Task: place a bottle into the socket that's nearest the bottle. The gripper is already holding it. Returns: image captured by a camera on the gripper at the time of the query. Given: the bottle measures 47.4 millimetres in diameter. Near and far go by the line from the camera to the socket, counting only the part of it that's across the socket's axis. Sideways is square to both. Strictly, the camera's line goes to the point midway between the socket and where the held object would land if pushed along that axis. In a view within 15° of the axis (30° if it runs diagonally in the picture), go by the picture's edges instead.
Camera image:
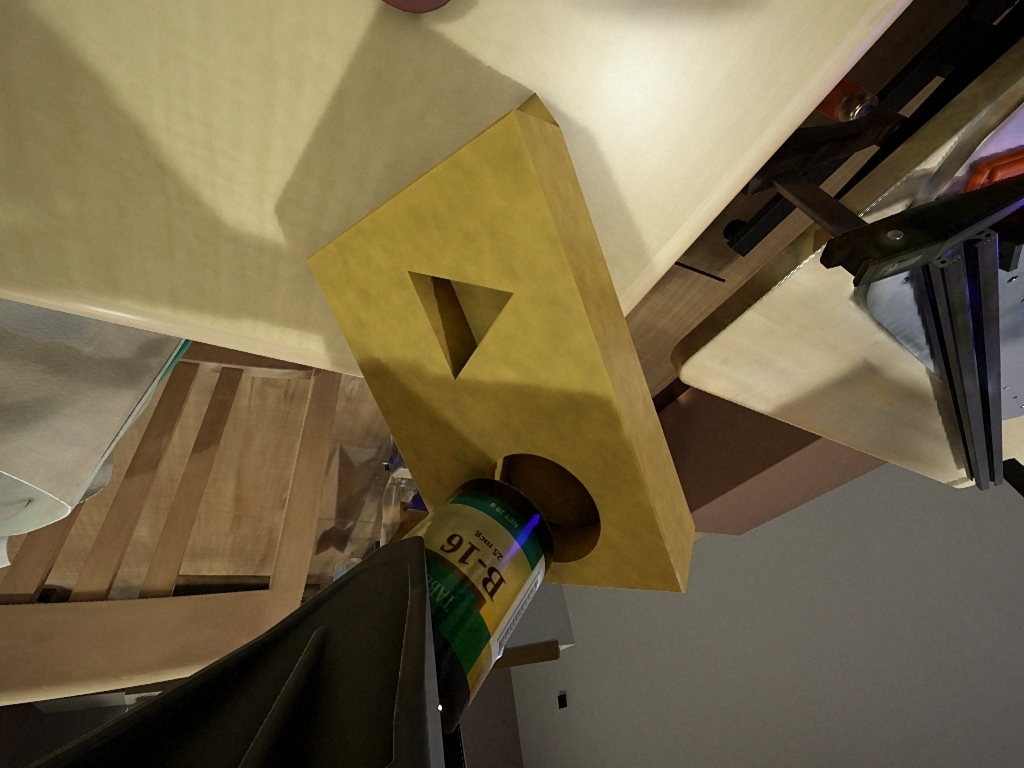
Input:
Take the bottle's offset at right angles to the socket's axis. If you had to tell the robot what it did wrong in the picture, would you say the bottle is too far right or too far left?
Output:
I'd say it's too far left.

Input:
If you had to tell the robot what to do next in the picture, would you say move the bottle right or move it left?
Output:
I'd say move it right.

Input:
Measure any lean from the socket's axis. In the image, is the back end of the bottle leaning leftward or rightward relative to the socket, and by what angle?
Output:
Leftward, 2°

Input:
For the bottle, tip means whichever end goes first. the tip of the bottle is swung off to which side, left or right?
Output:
right

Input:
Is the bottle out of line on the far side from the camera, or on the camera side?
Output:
On the far side from the camera, 19 mm.
